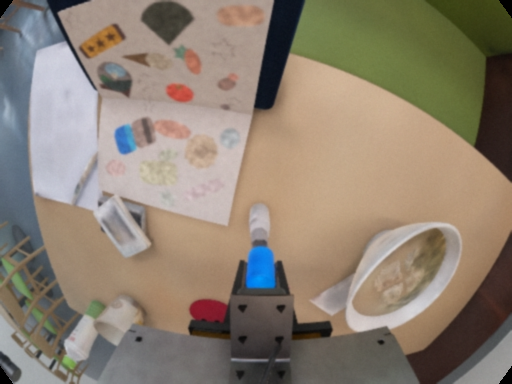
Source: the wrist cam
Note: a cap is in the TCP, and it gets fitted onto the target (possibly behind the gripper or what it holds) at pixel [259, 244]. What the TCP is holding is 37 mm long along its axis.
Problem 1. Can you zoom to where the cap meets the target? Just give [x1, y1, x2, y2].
[220, 210, 320, 310]
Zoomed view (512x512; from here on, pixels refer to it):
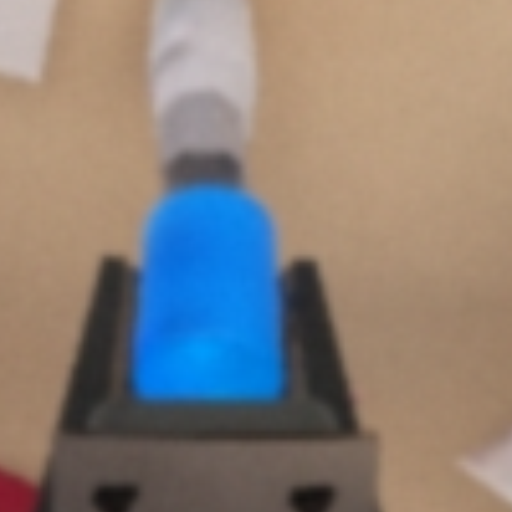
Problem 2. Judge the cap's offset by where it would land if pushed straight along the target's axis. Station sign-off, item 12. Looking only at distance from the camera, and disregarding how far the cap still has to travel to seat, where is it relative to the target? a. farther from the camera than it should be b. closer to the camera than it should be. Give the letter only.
b
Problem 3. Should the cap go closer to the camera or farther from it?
Farther
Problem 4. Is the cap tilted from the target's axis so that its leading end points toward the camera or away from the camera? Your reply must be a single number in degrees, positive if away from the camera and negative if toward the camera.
-3
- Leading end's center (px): (209, 236)
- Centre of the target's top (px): (204, 176)
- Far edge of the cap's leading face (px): (210, 283)
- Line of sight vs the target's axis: 34°
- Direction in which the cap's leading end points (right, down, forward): [0.02, -0.39, 0.92]
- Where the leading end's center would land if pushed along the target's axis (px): (207, 163)
